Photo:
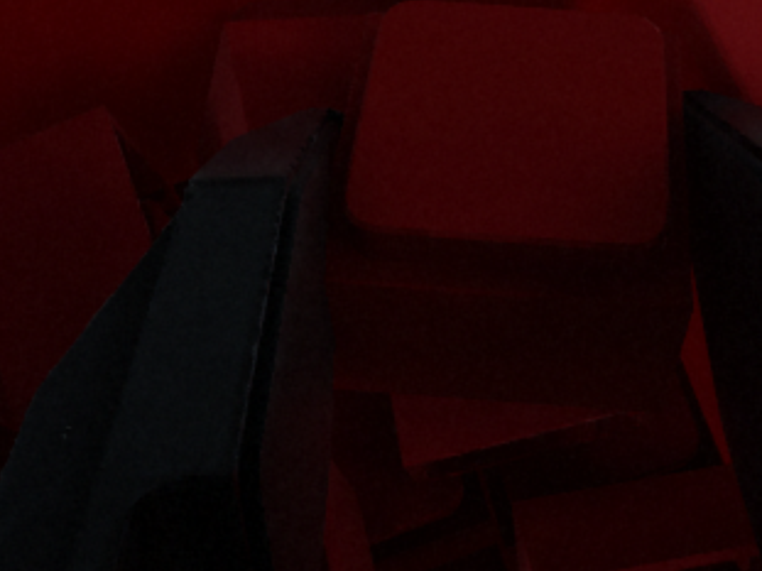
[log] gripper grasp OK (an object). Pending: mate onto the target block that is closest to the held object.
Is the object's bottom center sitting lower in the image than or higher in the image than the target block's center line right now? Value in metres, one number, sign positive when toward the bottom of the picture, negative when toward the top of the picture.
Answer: -0.0037
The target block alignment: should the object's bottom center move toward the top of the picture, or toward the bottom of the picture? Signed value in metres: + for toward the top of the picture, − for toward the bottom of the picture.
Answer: -0.0037
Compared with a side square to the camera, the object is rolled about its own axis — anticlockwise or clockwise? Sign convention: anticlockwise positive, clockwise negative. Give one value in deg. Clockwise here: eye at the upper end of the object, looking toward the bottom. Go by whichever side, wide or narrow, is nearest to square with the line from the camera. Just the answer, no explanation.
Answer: -2
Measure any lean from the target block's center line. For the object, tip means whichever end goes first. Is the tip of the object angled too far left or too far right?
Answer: Too far left
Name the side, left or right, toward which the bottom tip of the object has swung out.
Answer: left
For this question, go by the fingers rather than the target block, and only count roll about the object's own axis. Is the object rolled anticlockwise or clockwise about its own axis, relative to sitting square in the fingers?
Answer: clockwise
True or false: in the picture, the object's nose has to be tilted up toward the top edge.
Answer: True
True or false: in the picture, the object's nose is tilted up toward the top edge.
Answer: False
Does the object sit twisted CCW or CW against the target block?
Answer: It sits twisted 17° CW.
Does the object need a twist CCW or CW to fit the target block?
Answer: It needs a 17° twist CCW.
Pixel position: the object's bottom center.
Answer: [507, 258]
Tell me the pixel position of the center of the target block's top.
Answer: [514, 355]
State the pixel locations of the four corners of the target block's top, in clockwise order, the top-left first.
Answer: [373, 310], [616, 251], [661, 402], [401, 468]
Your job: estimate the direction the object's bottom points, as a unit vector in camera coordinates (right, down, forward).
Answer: [-0.04, 0.68, 0.73]
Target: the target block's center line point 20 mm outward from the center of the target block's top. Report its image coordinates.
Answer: [507, 307]
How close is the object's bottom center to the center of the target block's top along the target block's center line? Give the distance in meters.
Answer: Can't tell exactly when looking along the axis: roughly 0.0190 to 0.0330 m. A look from the side would settle it.
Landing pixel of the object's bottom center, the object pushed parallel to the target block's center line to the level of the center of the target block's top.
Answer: [515, 324]
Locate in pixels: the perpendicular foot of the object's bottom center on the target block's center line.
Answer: [505, 294]
